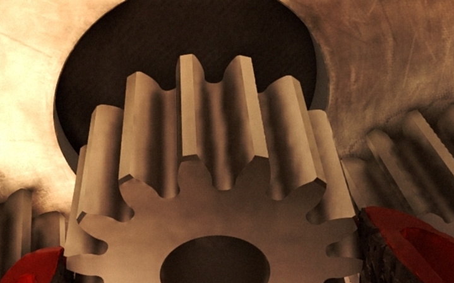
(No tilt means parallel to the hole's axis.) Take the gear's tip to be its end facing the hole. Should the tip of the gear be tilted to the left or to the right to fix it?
The tip should be tilted to the left.

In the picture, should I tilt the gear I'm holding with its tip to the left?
Yes
